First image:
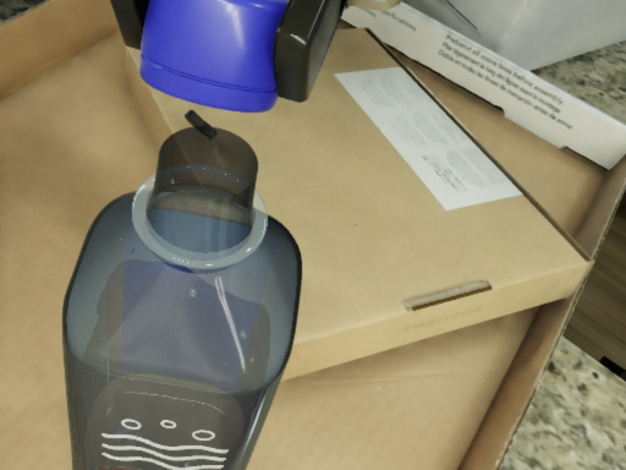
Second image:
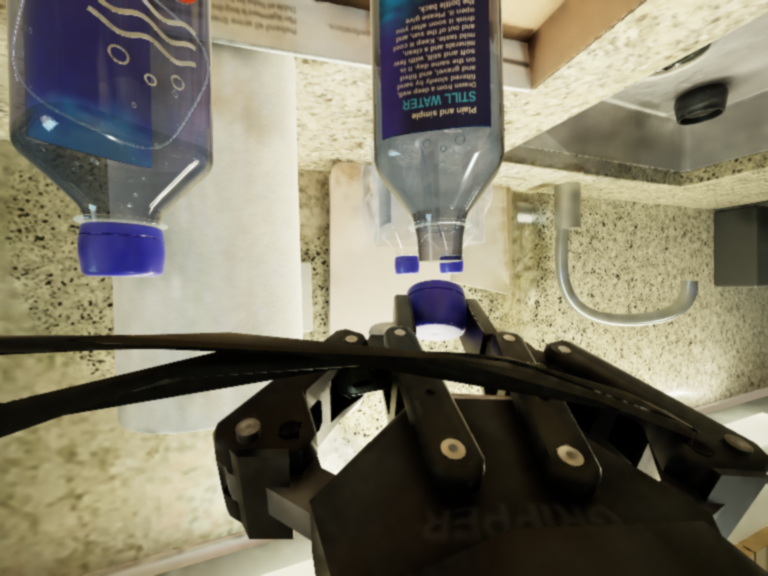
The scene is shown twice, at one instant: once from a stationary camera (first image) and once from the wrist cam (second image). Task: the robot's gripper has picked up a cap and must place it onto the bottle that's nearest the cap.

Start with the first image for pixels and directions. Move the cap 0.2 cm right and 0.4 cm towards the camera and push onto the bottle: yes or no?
No. Tilt the cap's rear end 3.2° left and 27.8° towards the camera, pivoting on its leading end. Then make that move, and slide it straight on.
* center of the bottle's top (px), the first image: (209, 160)
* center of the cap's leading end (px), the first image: (208, 91)
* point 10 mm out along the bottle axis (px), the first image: (214, 127)
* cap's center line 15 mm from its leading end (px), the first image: (222, 20)
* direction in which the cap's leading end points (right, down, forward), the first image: [-0.25, 0.90, 0.35]
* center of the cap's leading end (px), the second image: (435, 292)
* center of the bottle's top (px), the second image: (440, 261)
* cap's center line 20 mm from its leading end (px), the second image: (435, 329)
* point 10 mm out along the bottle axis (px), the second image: (440, 280)
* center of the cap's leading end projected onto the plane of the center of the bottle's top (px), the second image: (434, 261)
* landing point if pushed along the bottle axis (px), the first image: (200, 145)
